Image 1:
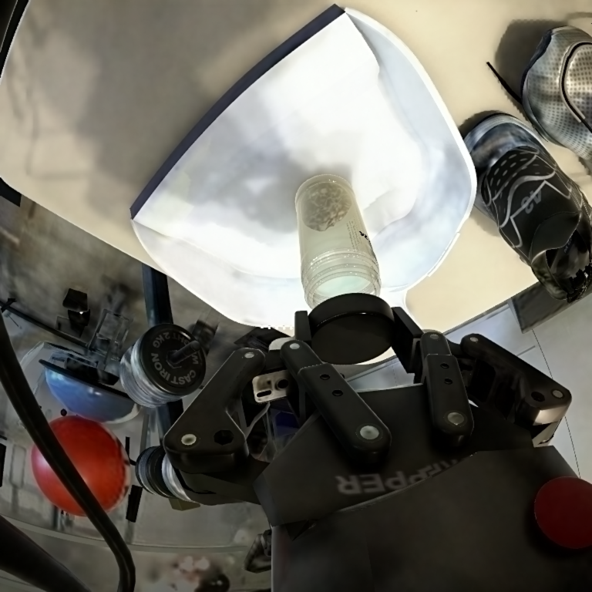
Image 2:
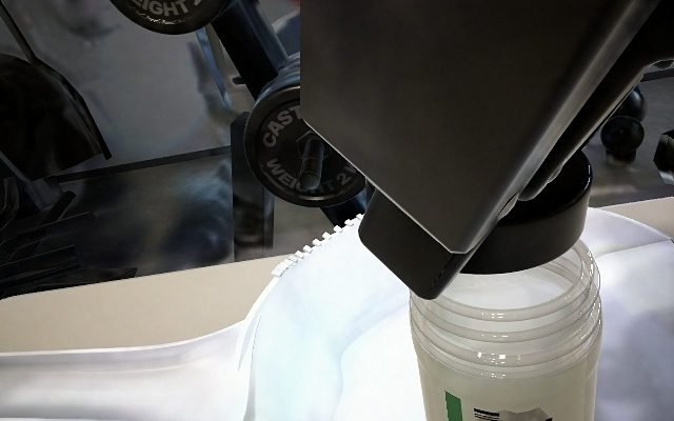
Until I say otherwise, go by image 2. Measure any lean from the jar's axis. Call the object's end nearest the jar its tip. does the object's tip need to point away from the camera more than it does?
no
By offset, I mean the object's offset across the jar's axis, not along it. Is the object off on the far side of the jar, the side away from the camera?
Yes
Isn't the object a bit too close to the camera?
No
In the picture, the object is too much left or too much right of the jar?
Too much left
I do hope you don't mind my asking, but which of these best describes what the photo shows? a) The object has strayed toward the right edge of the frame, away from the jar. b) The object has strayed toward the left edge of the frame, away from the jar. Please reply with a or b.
b
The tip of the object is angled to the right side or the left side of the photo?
It is angled to the left side.
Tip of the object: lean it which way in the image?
Right
